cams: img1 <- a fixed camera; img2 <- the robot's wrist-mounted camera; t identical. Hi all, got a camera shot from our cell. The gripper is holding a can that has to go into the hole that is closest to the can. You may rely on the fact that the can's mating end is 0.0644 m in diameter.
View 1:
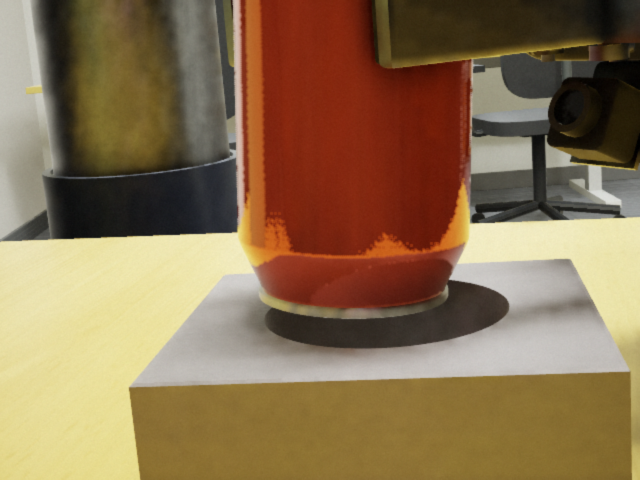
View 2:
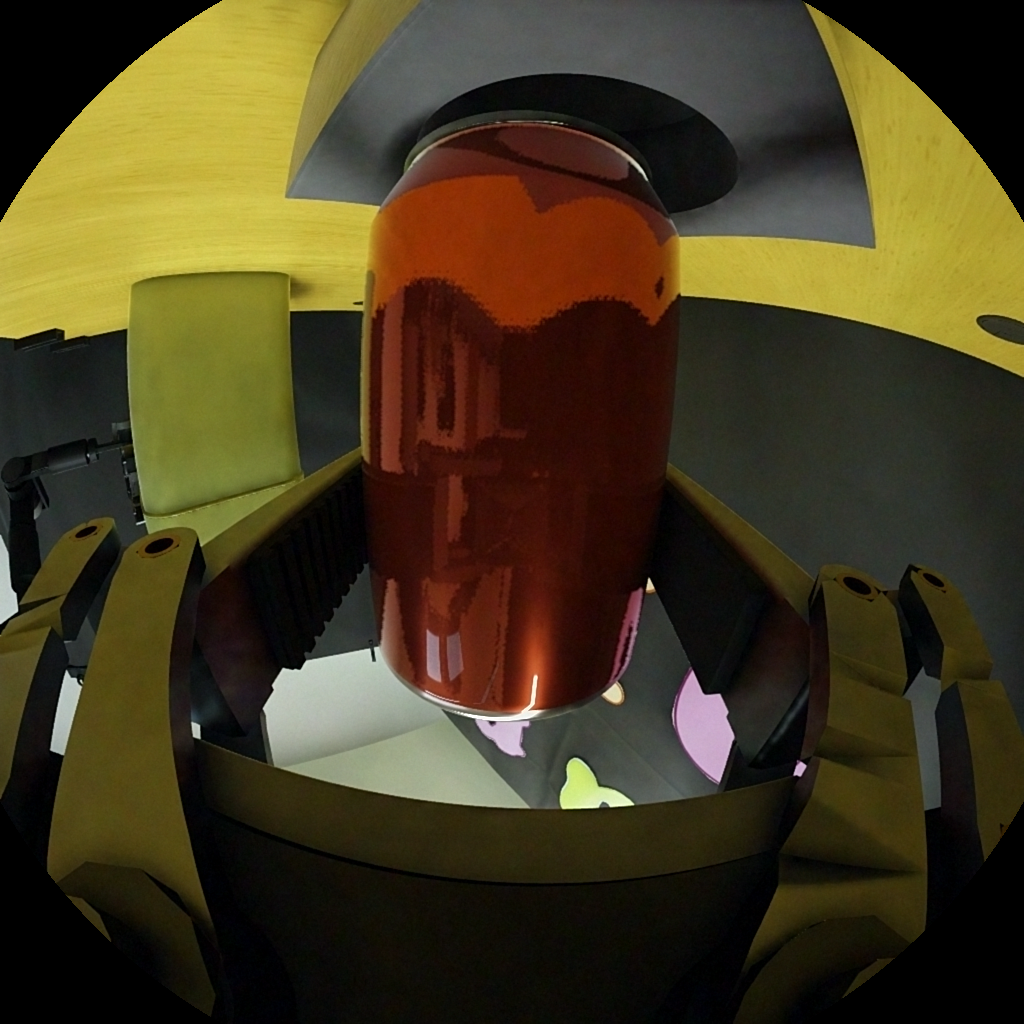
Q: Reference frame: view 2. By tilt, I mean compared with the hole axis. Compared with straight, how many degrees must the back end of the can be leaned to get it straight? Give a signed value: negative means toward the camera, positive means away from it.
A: +4°
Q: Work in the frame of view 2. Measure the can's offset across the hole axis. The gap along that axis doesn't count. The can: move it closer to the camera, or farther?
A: Closer
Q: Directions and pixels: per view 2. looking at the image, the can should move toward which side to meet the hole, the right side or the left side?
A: the right side
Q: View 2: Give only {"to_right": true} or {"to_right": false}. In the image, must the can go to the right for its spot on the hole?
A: {"to_right": true}
